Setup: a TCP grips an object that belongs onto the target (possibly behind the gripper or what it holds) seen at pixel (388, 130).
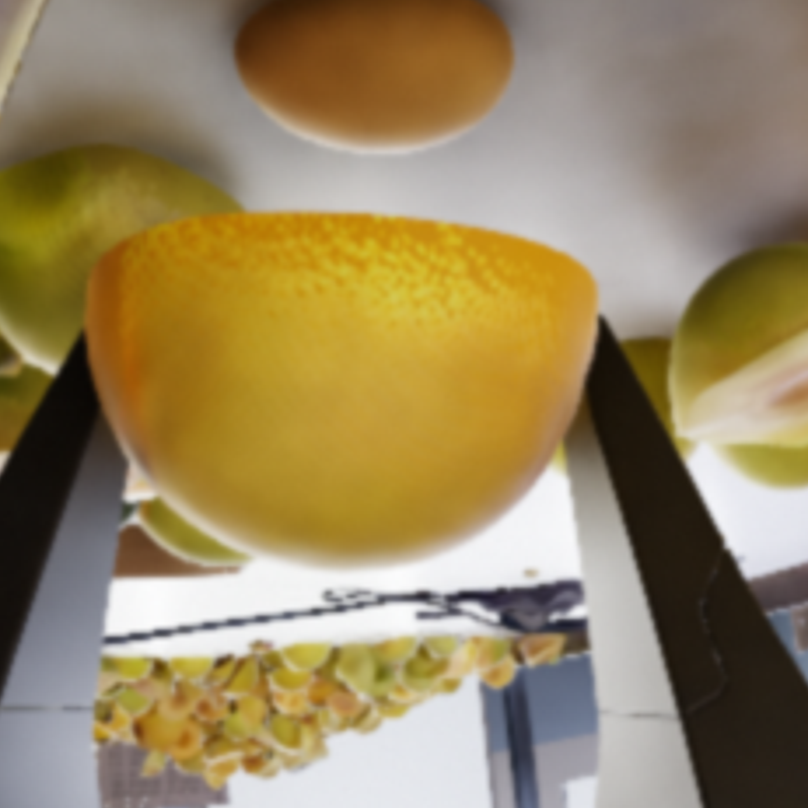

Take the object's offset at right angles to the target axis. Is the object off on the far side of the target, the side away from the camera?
Yes

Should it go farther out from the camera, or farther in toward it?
Farther in toward the camera, 9 mm.

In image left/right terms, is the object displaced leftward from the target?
Yes

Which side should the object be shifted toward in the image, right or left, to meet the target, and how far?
Right, 8 mm

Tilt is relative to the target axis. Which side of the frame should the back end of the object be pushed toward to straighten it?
Right

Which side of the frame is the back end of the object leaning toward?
Left

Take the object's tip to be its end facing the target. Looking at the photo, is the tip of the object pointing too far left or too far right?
It's pointing too far right.
